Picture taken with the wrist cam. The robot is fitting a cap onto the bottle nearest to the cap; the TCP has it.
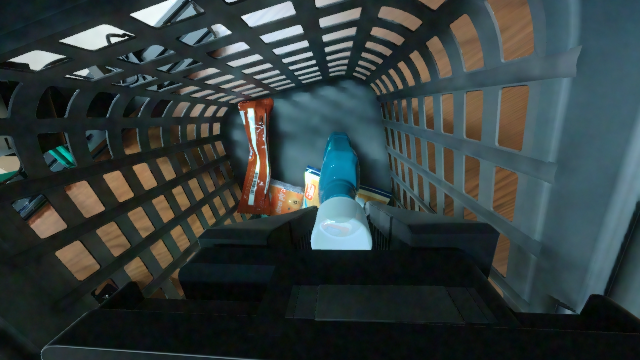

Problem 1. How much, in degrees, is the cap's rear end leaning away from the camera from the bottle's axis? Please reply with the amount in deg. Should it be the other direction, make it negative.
0
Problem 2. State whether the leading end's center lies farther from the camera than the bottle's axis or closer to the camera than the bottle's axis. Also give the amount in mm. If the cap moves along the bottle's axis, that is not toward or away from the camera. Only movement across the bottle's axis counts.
5 mm closer
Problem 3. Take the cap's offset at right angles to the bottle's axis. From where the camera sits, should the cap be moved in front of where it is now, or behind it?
behind
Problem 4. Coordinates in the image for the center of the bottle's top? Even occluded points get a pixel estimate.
(340, 209)
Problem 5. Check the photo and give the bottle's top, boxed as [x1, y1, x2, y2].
[323, 194, 356, 223]
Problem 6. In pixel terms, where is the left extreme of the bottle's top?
(323, 210)
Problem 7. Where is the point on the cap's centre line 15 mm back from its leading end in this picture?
(340, 232)
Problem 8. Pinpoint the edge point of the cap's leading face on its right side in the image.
(365, 217)
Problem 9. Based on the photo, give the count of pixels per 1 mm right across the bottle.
1.3
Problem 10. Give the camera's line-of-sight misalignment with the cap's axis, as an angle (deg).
32
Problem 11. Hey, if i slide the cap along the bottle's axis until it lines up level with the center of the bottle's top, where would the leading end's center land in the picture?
(339, 203)
